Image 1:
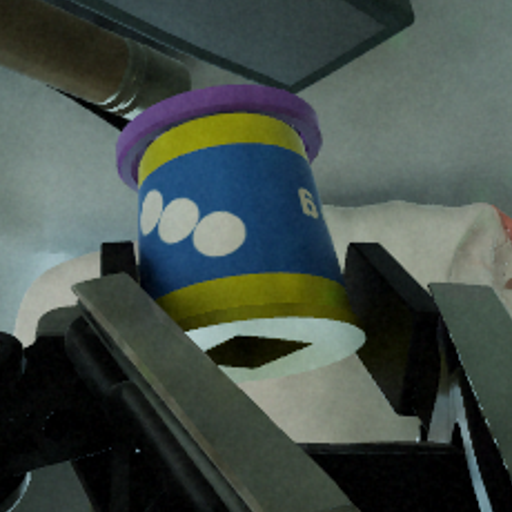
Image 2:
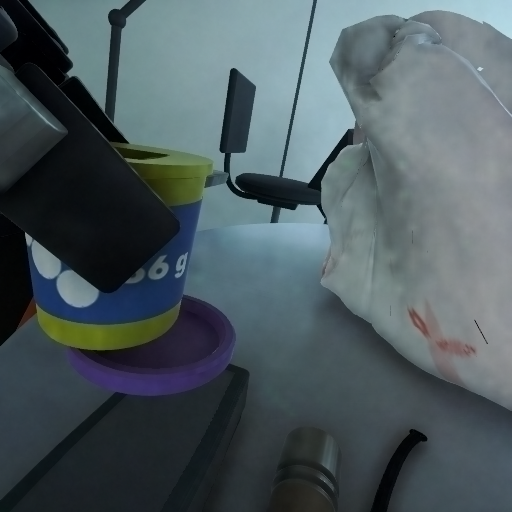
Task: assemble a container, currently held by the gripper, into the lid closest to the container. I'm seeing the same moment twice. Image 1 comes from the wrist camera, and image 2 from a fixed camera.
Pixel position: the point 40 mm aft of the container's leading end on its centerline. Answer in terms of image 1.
[242, 321]
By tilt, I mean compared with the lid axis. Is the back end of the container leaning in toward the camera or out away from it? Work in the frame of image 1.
toward
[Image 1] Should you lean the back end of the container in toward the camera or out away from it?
away
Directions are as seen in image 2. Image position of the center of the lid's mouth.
[156, 324]
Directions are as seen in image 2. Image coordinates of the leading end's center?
[113, 313]
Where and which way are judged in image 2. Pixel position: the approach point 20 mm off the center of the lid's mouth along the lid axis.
[161, 267]
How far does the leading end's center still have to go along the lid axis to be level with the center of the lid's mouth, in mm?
5.7 mm
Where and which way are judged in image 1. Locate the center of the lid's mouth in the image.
[218, 162]
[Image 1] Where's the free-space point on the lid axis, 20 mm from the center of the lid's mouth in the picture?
[227, 235]
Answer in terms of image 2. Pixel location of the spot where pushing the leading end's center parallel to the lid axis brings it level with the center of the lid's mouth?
[112, 330]
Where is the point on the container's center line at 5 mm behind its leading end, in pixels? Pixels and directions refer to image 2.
[113, 298]
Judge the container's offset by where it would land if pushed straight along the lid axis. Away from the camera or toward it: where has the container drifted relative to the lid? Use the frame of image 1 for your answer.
Toward it
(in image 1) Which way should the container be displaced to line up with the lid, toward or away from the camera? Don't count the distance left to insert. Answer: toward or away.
away
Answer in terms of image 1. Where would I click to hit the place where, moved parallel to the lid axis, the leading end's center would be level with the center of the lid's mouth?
[217, 136]
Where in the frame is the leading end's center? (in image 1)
[219, 157]
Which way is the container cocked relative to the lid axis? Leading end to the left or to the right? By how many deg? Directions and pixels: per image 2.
Right, 2°
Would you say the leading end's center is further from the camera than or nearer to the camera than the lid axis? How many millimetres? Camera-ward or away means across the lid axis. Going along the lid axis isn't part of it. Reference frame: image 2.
Nearer, 3.2 mm
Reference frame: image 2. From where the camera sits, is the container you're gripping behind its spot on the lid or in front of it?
In front
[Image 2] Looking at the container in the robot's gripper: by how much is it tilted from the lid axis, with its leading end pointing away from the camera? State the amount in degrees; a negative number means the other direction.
0
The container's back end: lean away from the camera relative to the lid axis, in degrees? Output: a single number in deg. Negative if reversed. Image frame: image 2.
0
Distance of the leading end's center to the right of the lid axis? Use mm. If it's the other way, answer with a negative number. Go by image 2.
-12.8
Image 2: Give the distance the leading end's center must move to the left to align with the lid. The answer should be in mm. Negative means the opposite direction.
-12.8
